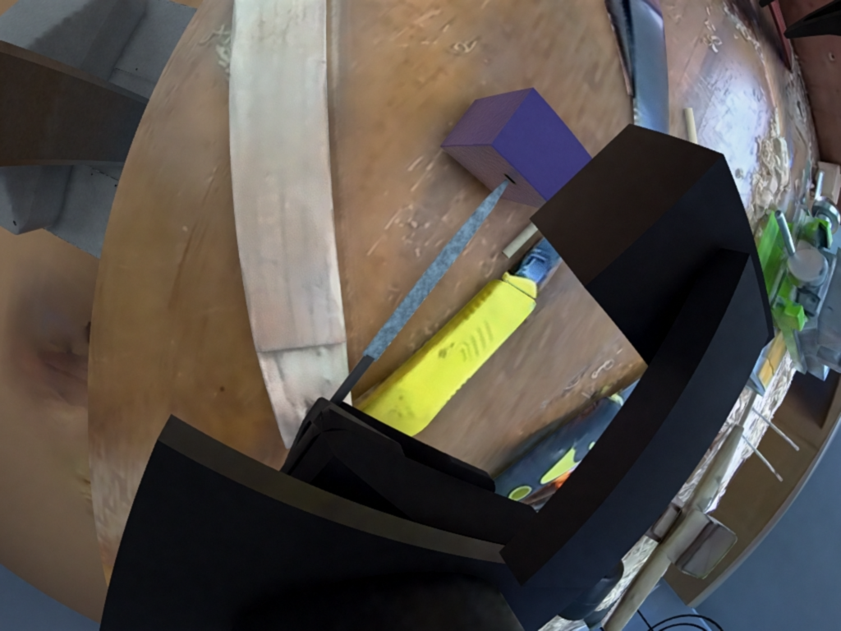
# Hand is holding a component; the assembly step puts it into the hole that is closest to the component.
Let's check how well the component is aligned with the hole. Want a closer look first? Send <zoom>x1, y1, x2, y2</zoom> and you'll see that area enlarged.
<zoom>440, 150, 540, 250</zoom>
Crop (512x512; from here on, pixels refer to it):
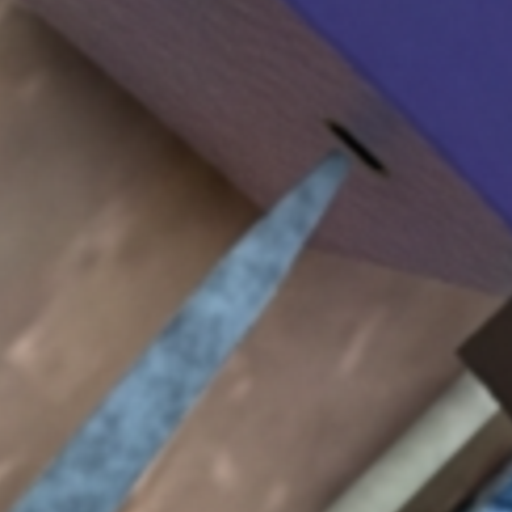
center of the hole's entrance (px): [356, 147]
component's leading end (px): [343, 155]
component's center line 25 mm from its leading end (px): [138, 416]
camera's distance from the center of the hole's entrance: 14.2 cm
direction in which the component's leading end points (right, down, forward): [0.61, -0.78, -0.12]
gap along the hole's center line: 1 mm
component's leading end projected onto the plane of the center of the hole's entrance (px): [350, 144]
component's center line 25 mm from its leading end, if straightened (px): [153, 429]
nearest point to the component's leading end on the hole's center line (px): [349, 158]

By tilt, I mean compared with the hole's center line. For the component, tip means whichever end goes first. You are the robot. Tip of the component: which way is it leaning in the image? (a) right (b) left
a

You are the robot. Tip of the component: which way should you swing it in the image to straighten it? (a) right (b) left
b
